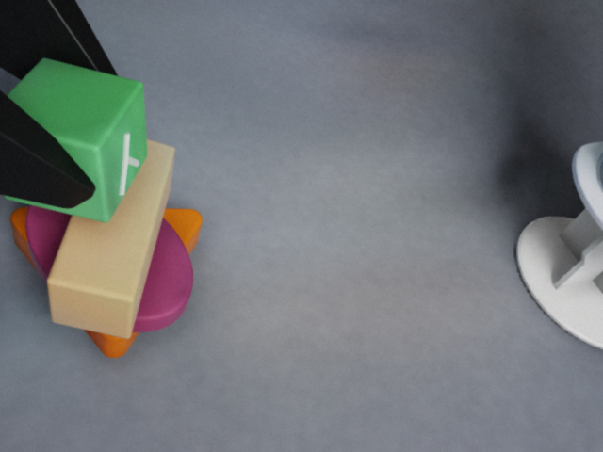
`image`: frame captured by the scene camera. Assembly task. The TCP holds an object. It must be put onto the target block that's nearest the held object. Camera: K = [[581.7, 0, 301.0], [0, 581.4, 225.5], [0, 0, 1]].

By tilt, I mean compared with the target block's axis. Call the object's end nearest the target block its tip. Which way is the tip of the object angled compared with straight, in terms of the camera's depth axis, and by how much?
Toward the camera, 5°
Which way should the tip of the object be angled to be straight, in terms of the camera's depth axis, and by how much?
Away from the camera, 5°
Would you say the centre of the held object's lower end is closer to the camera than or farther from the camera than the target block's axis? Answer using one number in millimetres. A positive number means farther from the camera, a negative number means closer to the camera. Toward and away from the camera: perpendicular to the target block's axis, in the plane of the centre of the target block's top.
6.4
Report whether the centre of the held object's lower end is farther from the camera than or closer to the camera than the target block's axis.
Farther
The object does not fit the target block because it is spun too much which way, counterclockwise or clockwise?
clockwise
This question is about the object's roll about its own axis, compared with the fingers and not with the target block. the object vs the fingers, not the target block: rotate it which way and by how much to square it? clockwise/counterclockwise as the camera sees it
counterclockwise, 7°
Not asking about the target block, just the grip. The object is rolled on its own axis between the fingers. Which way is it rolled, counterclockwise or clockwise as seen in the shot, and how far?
Clockwise, 7°
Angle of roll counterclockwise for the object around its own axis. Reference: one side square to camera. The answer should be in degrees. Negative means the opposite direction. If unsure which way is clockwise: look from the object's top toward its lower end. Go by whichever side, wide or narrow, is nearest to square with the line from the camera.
-31
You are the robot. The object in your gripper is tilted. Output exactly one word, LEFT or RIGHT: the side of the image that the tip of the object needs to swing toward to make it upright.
LEFT
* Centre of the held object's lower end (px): [81, 176]
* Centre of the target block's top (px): [118, 203]
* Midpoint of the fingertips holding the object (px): [103, 153]
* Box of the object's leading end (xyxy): [4, 133, 149, 226]
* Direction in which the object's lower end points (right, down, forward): [-0.15, 0.67, 0.73]
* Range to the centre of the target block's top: 17.2 cm
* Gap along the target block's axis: 3.7 mm
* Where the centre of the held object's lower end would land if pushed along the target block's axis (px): [81, 185]
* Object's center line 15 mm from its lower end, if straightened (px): [80, 137]
